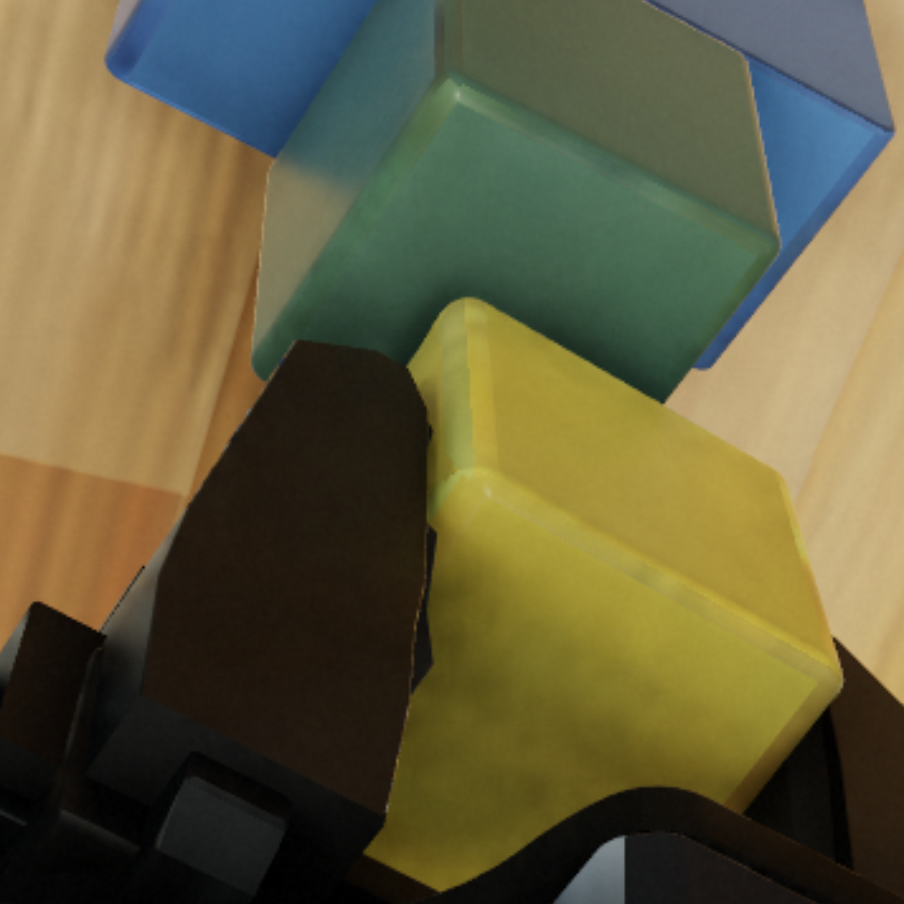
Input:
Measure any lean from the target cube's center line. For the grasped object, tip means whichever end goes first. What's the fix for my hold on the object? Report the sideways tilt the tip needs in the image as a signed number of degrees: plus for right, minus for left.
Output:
2°
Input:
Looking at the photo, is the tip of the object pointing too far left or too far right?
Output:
It's pointing too far left.
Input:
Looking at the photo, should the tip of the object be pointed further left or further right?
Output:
It should be pointed further right.
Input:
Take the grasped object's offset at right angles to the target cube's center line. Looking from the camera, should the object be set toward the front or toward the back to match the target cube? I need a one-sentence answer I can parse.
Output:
It should be set toward the front.
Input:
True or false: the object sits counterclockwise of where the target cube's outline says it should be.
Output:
False.
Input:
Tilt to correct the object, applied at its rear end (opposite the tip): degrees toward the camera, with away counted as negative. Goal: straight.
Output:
-11°
